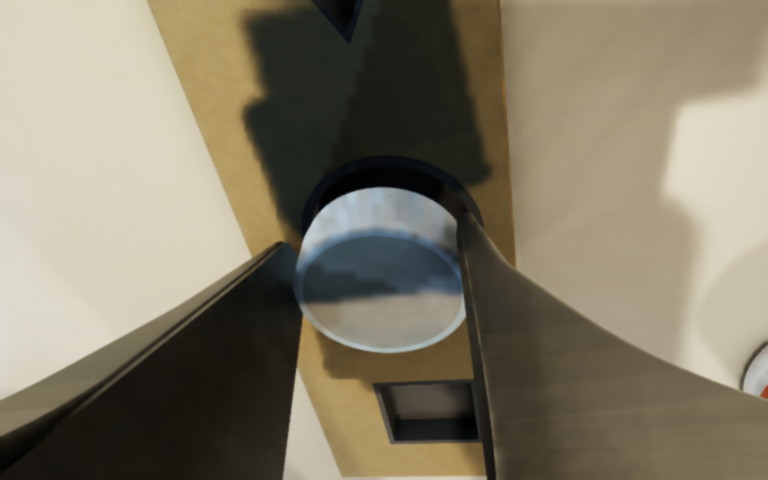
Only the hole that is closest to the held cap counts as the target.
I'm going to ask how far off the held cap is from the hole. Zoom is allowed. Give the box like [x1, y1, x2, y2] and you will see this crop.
[240, 60, 530, 350]
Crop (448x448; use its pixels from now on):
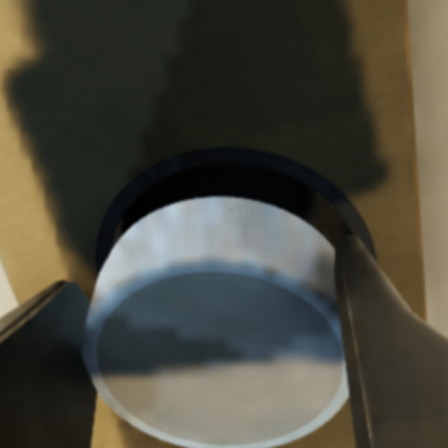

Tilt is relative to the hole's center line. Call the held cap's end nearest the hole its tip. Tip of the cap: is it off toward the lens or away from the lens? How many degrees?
Toward the lens, 3.8°

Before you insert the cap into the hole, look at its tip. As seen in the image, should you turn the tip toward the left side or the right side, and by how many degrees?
The right side, 2.7 degrees

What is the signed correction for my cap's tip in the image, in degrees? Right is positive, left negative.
2.7°

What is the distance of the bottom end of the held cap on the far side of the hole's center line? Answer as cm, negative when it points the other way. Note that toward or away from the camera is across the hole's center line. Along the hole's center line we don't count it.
-0.26

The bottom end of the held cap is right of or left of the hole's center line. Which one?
Left

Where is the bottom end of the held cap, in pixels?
(225, 299)

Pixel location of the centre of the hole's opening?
(234, 274)

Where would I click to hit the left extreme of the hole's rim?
(111, 254)

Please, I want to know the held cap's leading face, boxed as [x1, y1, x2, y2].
[102, 197, 350, 383]

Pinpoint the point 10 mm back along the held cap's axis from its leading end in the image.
(221, 344)

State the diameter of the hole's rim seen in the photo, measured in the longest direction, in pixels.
250

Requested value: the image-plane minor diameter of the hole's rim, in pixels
203

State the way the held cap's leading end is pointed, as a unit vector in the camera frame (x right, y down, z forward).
[0.07, -0.64, 0.76]

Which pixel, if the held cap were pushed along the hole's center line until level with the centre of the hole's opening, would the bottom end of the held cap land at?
(232, 260)
